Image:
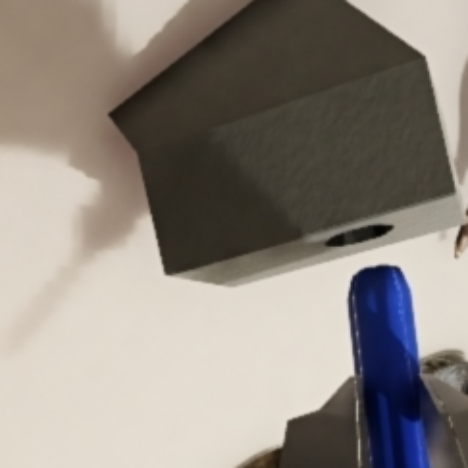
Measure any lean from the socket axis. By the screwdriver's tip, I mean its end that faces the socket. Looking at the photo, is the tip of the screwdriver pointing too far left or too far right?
It's pointing too far right.

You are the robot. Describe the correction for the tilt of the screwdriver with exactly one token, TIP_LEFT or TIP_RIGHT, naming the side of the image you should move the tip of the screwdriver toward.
TIP_LEFT

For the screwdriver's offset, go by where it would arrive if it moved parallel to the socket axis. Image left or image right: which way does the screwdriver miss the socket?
Image right

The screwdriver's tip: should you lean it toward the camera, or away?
toward
